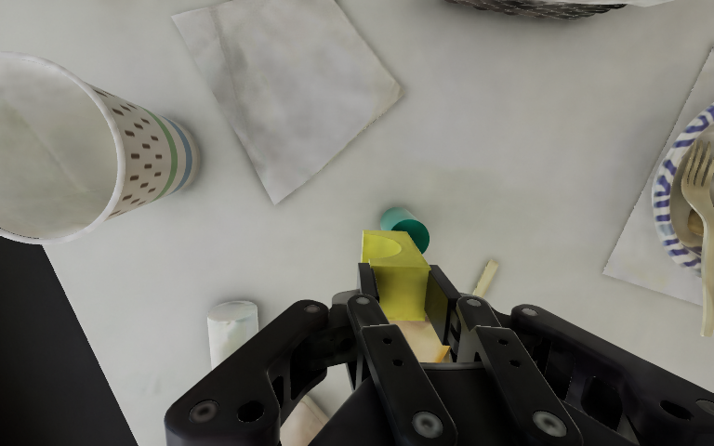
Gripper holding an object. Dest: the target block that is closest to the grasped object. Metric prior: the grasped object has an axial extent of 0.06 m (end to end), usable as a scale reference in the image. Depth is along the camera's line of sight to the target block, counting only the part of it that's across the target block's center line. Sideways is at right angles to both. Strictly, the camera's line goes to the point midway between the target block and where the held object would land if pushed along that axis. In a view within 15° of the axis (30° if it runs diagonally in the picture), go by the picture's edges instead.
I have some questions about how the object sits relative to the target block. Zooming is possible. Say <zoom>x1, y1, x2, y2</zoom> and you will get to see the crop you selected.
<zoom>290, 130, 450, 290</zoom>
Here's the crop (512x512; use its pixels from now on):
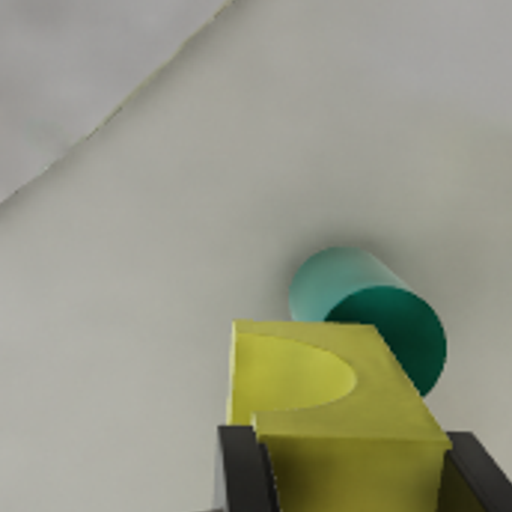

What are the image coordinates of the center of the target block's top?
(381,352)

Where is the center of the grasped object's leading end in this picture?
(298,387)

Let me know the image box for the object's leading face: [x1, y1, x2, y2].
[224, 318, 373, 454]

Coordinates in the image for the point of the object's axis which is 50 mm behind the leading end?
(336,496)

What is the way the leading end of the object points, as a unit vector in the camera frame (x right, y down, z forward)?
[-0.05, -0.27, 0.96]

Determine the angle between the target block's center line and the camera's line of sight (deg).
18°

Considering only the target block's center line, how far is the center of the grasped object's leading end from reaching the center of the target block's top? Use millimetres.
3.6 mm

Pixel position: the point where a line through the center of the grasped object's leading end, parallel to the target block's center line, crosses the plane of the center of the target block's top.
(296,383)

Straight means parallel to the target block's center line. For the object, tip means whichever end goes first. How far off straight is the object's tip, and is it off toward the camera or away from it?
4°, toward the camera

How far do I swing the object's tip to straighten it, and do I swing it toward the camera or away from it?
4°, away from the camera
